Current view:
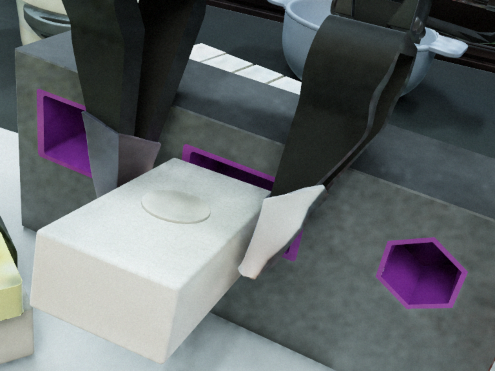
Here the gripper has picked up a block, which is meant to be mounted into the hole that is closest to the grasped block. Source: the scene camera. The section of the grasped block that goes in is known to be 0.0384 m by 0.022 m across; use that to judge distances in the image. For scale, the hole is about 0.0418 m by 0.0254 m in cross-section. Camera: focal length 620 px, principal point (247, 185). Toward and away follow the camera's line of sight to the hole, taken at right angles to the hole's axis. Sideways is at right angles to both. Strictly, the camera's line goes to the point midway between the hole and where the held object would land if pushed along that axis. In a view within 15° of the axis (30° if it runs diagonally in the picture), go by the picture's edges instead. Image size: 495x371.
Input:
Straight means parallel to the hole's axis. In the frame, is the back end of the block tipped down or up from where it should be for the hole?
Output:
up

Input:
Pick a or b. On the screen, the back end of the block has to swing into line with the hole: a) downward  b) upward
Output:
a

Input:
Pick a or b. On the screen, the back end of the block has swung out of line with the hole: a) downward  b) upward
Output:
b

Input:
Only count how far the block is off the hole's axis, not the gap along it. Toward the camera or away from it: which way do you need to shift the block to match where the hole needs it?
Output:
Toward

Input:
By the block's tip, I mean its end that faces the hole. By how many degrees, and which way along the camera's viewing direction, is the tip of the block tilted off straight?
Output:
10° away from the camera

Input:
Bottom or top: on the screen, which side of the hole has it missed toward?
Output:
top

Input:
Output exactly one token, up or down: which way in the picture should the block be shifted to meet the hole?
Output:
down

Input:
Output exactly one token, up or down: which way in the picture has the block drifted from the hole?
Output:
up
